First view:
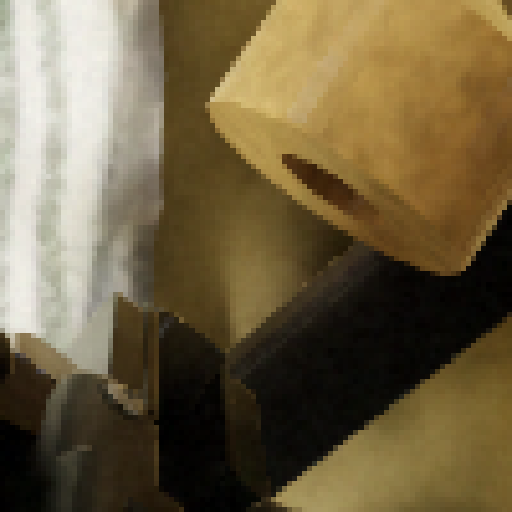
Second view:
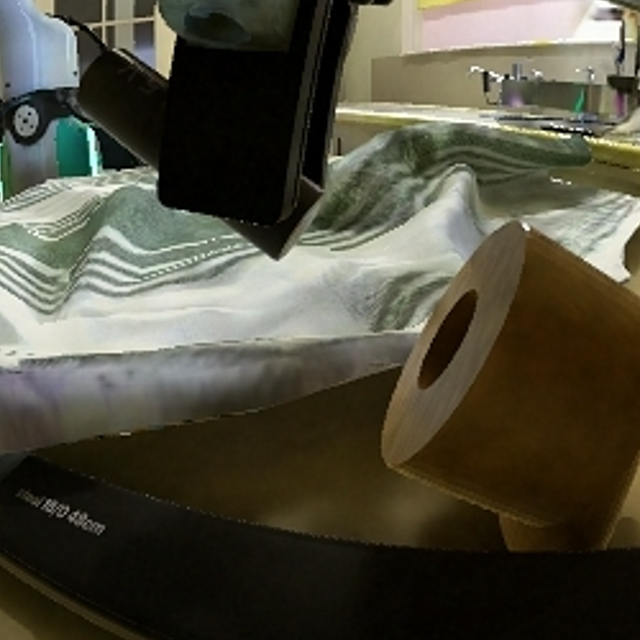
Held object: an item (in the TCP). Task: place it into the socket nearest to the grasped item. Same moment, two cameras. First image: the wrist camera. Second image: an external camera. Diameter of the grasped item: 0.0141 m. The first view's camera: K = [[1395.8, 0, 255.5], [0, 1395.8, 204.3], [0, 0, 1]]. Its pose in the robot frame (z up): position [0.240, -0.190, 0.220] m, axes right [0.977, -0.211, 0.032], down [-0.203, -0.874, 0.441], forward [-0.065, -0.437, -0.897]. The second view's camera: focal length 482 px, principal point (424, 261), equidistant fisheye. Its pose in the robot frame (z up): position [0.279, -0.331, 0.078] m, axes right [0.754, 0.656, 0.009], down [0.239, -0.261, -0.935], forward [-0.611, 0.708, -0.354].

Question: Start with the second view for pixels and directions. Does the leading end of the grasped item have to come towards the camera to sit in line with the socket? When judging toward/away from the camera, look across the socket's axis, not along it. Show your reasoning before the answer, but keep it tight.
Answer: The second view: leading end at (305, 229), socket at (446, 339)
The first view: leading end at (189, 329), socket at (332, 190)
Let g be the gap along the axis, d the offset away from the second view's camera, and s the offset downward in the second view
s ≈ -4.2 mm
In the second view it looks 28.7 mm out along the axis: 0.97 g + 0.24 d + 0.01 s = 28.7
In the first view it looks -5.8 mm across the axis (right is positive): -1.0 d + 0.08 s = -5.8
Solving: g = 28.3 mm, d = 5.5 mm
Answer: yes

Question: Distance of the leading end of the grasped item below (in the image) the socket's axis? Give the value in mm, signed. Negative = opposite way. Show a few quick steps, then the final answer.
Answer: Leading end at (305, 229), socket at (446, 339)
Gap along the axis ≈ 28.3 mm
Pushed straight in, it lands at (452, 312)
Its miss has a component of 25.8 px up in the image
Scale that way ≈ 6.11 px/mm
Offset = 25.8 / 6.11 = 4.2 mm
Answer: -4.2

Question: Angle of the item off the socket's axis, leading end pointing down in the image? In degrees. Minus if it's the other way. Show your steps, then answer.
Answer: Leading end at (305, 229)
50 mm back along its center line: (102, 79)
If it were straight, that would be at (89, 102)
The difference has a component of 26.3 px up in the image
At about 5.35 px/mm, that's 26.3 / 5.35 = 4.9 mm
Its rear end leans asin(4.9 / 50) = 6° that way, so its leading end points down in the image
Answer: 6

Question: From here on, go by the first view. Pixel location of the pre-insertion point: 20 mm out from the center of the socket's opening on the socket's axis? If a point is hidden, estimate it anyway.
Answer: (256, 305)

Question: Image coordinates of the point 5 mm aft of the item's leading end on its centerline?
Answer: (169, 359)

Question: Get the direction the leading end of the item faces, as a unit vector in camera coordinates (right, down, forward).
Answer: [0.54, -0.80, 0.27]

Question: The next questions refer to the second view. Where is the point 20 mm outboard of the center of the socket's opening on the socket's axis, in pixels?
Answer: (334, 277)

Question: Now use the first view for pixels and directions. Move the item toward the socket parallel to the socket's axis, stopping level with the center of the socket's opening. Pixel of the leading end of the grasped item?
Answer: (301, 163)

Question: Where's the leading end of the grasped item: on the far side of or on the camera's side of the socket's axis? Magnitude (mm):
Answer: 3.7 mm to the camera's side

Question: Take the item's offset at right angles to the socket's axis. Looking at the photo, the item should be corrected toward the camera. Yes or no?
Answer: No
